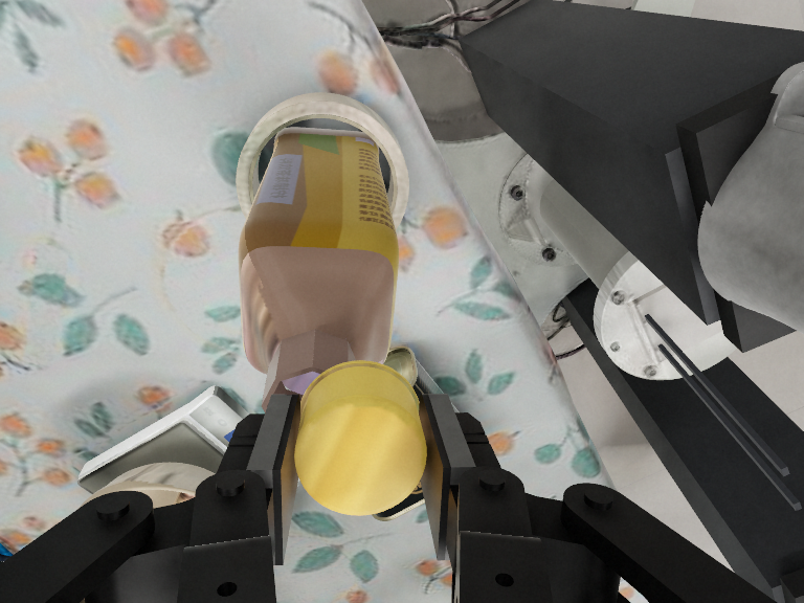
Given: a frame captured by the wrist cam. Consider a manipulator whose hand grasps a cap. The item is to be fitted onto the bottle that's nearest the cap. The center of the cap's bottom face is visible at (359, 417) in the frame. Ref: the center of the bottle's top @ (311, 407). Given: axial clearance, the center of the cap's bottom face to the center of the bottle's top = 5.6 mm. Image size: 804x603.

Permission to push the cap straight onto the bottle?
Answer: Not yet. Swing the cap's tail end 15° further from the camera, pivoting on its leading end. Move the cap 12.9 mm to the left. Then push it straight on.
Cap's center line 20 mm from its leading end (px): (361, 455)
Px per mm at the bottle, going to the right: 3.7
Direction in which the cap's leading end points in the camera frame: [-0.08, -0.24, 0.97]
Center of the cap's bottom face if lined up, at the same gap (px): (311, 421)
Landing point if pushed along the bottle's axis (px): (359, 404)
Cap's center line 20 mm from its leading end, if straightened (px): (362, 474)
